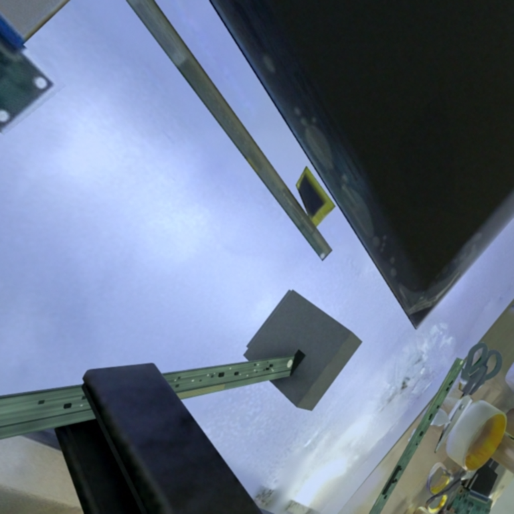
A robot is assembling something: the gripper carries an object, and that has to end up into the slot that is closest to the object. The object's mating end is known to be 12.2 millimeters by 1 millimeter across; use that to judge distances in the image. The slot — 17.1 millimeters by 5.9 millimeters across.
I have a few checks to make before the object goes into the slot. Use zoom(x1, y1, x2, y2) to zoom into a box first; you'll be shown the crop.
zoom(230, 310, 330, 410)
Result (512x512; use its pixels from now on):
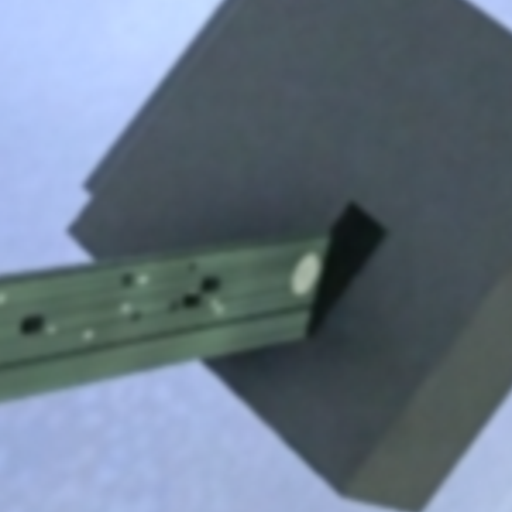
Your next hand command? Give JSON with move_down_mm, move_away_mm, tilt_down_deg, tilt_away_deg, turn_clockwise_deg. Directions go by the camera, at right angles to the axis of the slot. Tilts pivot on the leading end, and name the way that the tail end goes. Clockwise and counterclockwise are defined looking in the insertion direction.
{"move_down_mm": -1.4, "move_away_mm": 0.8, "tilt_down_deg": -17, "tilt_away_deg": -2, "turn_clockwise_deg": 16}
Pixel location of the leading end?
(313, 283)
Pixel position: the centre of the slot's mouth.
(325, 275)
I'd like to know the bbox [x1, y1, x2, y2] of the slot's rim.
[262, 200, 388, 351]
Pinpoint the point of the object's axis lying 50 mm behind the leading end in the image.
(35, 333)
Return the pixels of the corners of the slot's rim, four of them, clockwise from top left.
(351, 200), (388, 231), (298, 351), (262, 318)
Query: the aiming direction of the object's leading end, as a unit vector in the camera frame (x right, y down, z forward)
[0.59, 0.13, 0.80]
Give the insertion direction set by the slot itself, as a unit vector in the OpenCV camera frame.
[0.45, 0.40, 0.80]
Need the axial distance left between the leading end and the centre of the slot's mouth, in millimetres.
3.8 mm
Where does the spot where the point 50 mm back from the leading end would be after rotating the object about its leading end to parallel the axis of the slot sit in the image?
(106, 189)
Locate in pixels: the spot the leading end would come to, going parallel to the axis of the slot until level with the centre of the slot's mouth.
(326, 289)
